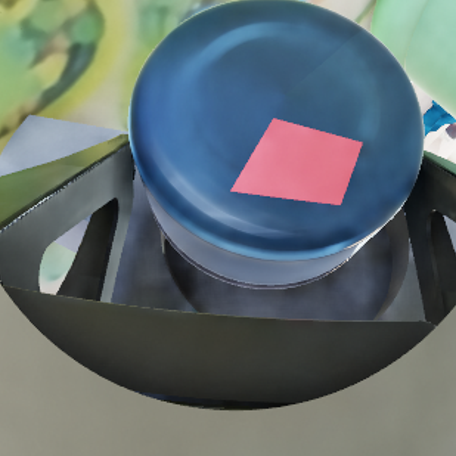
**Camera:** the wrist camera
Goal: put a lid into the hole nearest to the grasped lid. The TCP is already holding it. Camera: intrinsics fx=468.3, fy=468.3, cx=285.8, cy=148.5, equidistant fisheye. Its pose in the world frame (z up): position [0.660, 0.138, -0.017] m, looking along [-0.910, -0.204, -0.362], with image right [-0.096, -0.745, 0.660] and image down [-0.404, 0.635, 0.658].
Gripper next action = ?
Swing the lid's rear end 8° to the far side, pivoting on its leading end. Shift the lid 11.1 mm right and 11.5 mm to the near side. Then guide it straight in.

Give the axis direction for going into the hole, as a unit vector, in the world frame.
[-0.94, 0.33, 0.00]

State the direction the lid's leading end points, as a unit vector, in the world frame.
[-0.97, 0.23, -0.10]

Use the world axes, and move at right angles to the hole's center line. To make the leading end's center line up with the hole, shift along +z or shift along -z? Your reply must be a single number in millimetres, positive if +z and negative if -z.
15.7

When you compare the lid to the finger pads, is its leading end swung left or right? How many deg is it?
Left, 1°

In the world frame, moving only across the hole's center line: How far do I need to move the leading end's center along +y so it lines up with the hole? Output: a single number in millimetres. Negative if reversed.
2.8

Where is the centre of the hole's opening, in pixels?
(289, 224)

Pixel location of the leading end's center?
(265, 172)

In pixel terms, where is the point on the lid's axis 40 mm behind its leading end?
(284, 95)

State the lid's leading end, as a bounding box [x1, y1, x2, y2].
[146, 76, 379, 289]

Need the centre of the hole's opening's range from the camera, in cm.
13.9 cm

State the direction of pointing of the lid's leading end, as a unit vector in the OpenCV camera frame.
[-0.15, 0.47, 0.87]

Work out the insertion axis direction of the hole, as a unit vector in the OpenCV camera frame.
[-0.16, 0.59, 0.79]

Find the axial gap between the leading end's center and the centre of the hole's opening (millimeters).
6.2 mm

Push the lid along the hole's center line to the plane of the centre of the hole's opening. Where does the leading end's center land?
(263, 183)
